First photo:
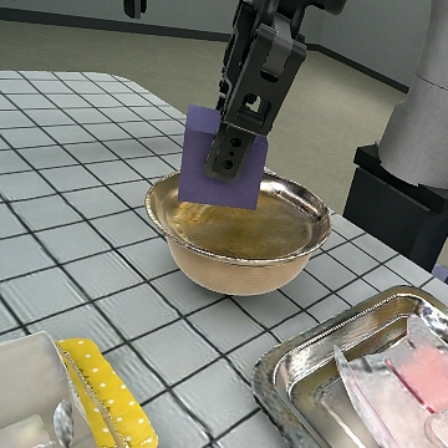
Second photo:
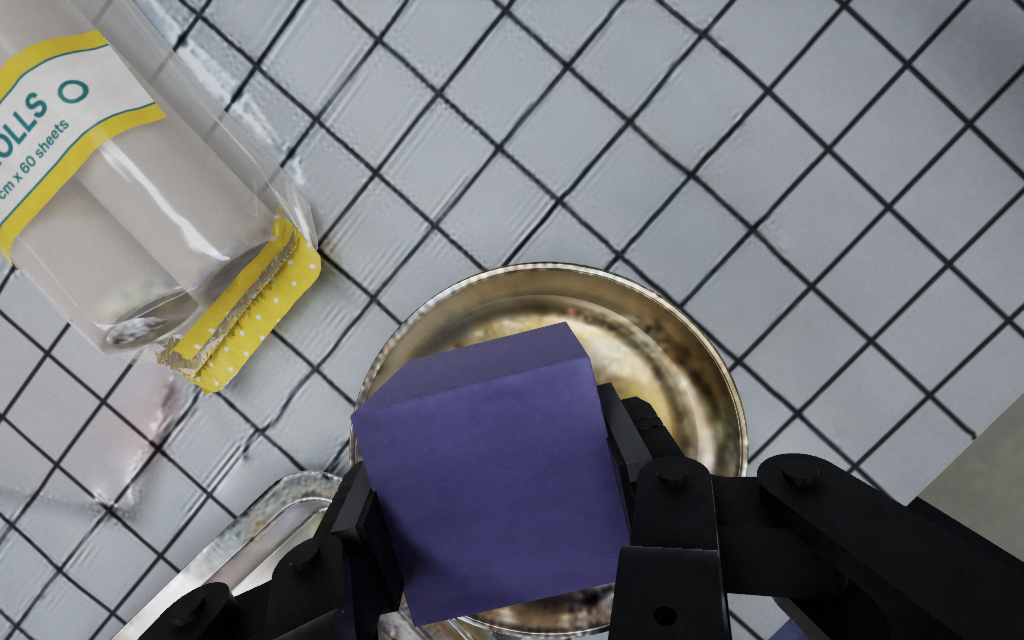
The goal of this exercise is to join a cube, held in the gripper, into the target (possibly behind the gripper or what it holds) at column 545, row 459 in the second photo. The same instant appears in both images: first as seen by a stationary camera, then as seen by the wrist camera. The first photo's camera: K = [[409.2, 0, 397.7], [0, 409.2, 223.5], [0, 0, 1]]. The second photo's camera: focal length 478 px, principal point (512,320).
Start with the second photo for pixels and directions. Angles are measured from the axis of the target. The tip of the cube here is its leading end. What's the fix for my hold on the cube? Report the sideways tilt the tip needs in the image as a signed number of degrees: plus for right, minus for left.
3.5°

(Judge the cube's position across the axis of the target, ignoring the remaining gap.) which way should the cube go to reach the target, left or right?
right

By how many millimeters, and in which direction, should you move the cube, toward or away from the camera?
19.4 mm away from the camera

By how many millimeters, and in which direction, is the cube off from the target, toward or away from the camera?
19.4 mm toward the camera

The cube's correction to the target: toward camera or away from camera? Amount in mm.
Away from camera, 19.4 mm.
